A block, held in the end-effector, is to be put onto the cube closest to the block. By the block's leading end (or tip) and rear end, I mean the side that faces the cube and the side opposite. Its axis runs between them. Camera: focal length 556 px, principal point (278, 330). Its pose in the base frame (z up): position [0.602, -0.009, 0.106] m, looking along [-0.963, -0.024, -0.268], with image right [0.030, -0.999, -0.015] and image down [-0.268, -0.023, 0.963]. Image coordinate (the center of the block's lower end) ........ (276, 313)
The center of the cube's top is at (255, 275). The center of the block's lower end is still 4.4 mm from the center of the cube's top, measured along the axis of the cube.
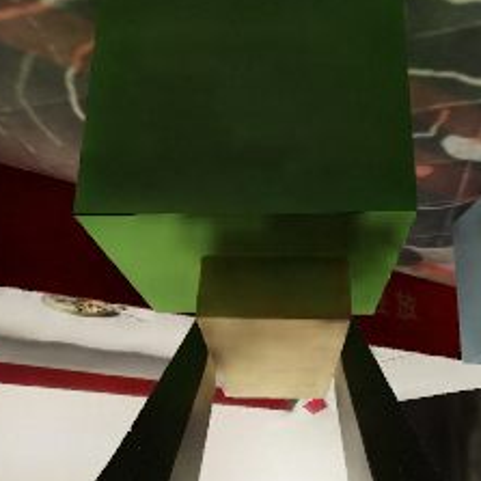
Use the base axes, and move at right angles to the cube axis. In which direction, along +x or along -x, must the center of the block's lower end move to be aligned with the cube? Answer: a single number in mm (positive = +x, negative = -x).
14.3
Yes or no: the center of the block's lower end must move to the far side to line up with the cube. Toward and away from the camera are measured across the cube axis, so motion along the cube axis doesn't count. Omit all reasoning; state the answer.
no
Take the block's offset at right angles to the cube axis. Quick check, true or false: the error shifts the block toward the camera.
False
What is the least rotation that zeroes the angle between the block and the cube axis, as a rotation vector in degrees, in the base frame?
[0, -5, 0]
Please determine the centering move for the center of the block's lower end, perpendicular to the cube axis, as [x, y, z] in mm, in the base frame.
[14.3, 5.0, 0.0]
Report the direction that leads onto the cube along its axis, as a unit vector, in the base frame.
[0.00, 0.00, -1.00]
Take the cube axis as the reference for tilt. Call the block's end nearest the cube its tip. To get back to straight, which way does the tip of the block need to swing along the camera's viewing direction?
Toward the camera
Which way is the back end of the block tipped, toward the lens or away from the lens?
Toward the lens
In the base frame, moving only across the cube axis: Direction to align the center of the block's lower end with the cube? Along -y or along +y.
+y
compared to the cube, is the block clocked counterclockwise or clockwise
clockwise
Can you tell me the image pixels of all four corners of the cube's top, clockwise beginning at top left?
(69, 213), (420, 212), (374, 315), (154, 314)
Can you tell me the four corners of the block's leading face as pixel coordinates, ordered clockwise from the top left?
(199, 253), (350, 255), (326, 353), (227, 352)
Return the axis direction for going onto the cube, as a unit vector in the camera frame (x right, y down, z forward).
[0.02, -0.96, 0.27]
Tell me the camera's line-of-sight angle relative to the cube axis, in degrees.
69°
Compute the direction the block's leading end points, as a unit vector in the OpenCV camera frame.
[0.02, -0.93, 0.36]
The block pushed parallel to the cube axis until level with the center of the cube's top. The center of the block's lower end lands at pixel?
(276, 297)
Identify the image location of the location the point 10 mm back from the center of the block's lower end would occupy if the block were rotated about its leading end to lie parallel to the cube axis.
(275, 353)
